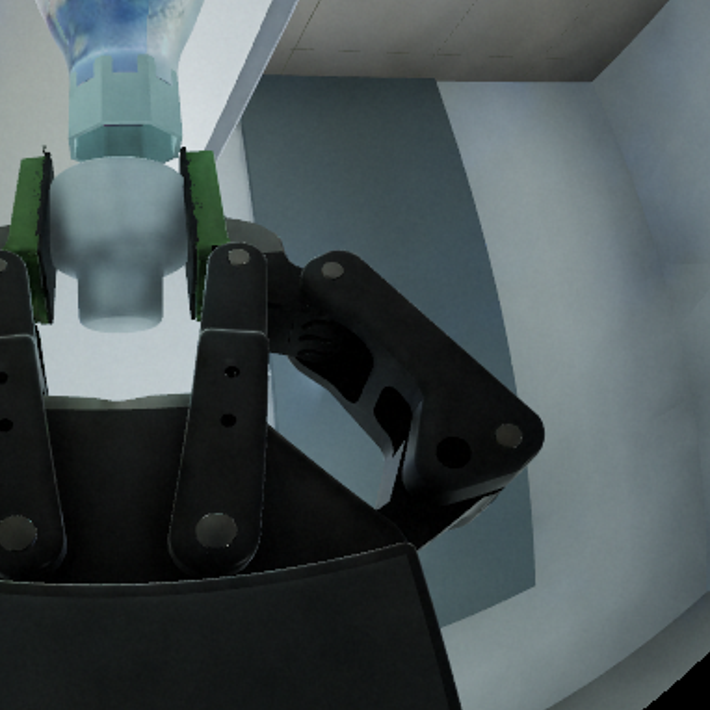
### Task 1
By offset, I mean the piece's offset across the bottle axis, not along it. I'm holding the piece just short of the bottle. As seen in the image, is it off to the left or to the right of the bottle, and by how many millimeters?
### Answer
To the left, 2 mm
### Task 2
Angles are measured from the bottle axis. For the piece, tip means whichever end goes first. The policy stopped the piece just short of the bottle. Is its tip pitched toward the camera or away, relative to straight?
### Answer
Its tip is pitched away from the camera.
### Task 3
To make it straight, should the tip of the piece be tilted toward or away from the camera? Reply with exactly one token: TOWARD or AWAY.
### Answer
TOWARD
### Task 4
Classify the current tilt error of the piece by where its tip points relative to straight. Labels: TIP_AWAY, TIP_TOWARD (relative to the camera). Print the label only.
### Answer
TIP_AWAY
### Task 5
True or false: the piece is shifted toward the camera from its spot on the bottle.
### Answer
False
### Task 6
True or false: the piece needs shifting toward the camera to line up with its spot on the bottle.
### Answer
True
